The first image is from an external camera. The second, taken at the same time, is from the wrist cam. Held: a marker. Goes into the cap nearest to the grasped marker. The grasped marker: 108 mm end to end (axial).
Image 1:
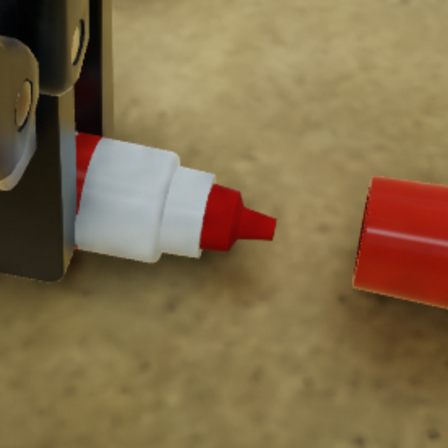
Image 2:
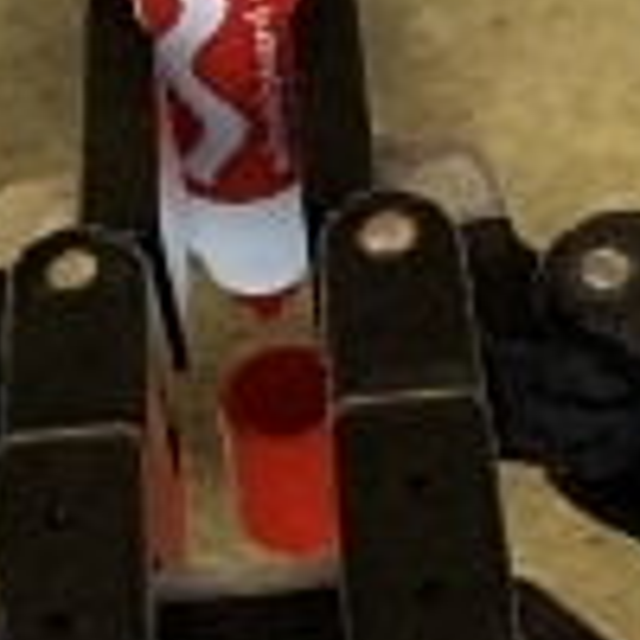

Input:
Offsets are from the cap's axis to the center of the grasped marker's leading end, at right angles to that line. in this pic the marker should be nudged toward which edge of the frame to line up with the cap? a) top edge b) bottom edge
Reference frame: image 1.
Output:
a
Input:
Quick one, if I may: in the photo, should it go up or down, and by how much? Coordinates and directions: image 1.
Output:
Up, 2.0 mm
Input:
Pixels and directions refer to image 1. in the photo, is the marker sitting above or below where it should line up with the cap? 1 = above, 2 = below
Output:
2
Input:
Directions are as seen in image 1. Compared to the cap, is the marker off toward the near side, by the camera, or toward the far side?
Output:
Toward the far side, 1.7 mm.
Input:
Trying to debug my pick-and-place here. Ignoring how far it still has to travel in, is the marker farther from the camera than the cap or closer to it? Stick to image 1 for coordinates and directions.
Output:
Farther
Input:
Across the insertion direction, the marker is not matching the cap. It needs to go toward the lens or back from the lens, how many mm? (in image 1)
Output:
Toward the lens, 1.7 mm.
